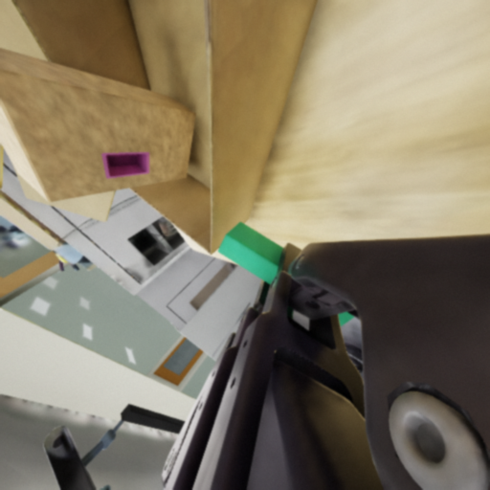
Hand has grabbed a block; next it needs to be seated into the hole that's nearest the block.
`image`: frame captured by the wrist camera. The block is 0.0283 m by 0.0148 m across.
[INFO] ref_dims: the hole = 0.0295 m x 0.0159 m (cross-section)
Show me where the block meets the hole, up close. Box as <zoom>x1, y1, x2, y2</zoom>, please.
<zoom>50, 100, 300, 350</zoom>
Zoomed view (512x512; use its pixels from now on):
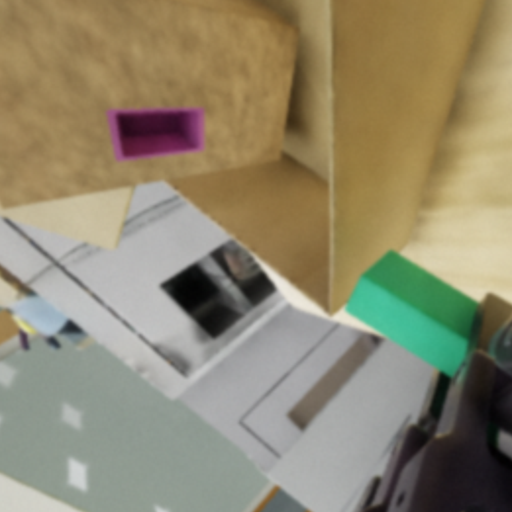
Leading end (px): [368, 277]
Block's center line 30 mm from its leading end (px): [444, 323]
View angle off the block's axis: 82°
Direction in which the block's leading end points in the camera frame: [-0.85, -0.53, 0.03]
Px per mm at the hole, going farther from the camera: 2.7
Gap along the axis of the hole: 0.099 m
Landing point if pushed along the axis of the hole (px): [169, 125]
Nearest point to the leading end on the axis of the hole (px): [360, 286]
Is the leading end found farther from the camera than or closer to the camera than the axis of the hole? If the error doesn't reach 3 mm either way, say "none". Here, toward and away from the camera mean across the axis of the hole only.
none
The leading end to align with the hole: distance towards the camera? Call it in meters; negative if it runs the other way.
0.000
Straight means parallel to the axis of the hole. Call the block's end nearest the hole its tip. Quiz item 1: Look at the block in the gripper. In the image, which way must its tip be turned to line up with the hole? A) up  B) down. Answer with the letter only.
A
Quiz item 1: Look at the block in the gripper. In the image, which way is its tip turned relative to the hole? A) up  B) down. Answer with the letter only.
B
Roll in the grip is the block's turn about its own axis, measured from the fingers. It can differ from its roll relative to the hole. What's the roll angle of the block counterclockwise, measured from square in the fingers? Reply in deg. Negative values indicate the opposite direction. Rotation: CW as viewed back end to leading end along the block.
-3
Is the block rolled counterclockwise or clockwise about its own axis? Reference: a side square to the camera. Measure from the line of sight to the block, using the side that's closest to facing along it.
Counterclockwise
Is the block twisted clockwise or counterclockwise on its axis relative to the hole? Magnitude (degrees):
Clockwise, 11°
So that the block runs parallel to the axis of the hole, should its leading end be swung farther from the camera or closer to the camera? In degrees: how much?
Farther, 7°
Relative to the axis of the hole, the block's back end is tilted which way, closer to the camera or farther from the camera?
Farther
